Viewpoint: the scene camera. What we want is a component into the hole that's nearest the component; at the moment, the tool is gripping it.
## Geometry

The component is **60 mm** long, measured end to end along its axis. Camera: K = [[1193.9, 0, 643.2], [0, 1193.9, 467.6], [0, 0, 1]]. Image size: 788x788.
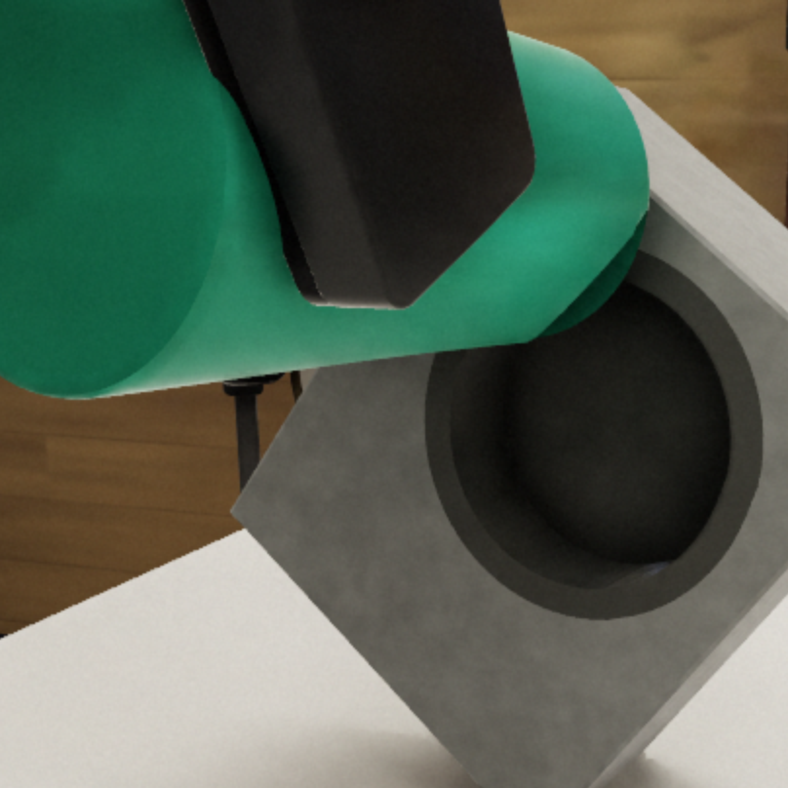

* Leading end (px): (522, 196)
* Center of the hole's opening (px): (582, 435)
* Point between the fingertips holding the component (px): (238, 242)
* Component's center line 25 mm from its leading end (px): (380, 182)
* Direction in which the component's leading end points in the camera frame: [0.42, -0.15, 0.89]
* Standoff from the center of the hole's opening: 6 mm
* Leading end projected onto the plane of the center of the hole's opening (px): (548, 198)
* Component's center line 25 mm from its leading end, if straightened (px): (377, 187)

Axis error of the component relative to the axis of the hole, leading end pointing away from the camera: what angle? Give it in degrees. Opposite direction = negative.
1

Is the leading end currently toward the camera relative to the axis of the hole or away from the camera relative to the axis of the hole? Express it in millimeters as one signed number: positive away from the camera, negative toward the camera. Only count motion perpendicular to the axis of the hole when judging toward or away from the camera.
1

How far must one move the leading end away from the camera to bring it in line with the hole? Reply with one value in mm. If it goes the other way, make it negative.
-1

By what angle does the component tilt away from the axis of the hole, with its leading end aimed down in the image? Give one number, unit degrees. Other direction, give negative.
1

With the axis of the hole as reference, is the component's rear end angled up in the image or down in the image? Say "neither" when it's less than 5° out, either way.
neither
